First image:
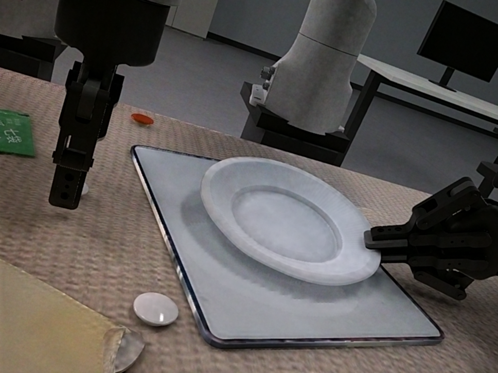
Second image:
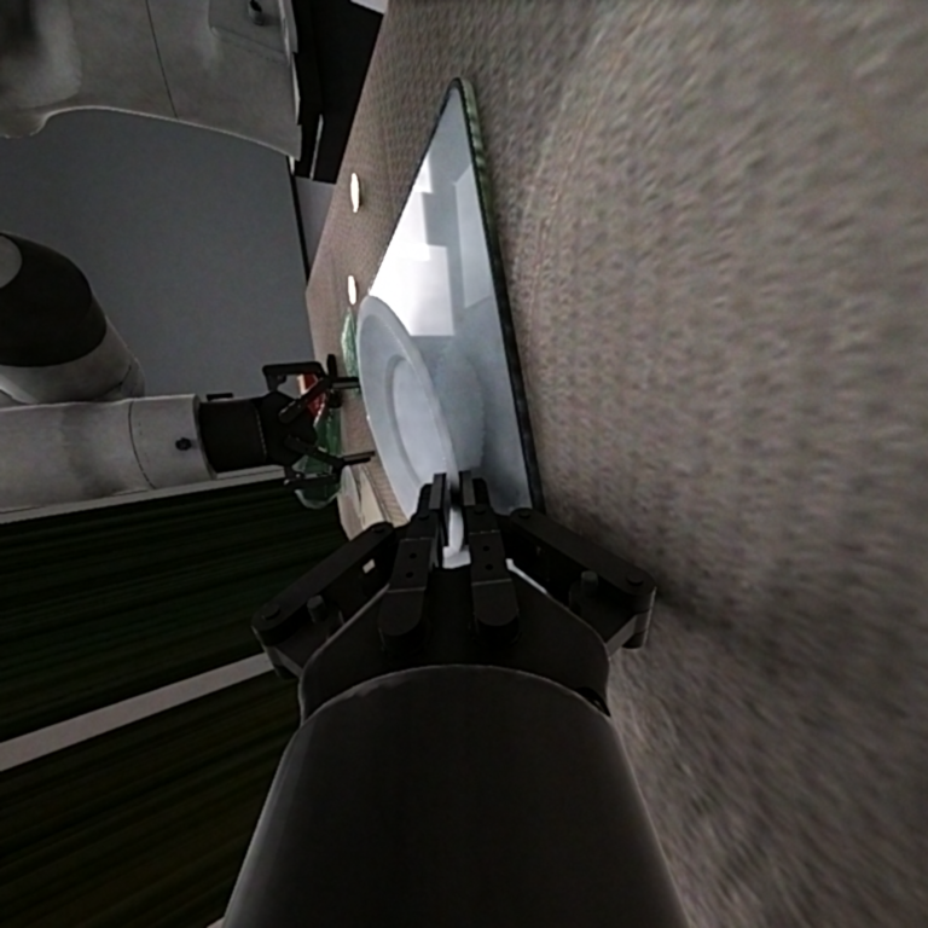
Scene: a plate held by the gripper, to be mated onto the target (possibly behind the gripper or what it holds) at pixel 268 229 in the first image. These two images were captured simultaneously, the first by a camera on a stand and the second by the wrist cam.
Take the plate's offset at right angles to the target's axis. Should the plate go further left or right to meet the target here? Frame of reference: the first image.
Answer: left

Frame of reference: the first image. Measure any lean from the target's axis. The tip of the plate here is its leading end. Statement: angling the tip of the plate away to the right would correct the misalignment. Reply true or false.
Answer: true

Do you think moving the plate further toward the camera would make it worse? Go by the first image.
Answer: Yes

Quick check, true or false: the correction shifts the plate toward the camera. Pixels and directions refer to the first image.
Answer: False

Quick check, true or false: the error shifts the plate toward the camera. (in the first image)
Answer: True

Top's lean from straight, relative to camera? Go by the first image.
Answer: 7.9° toward the camera.
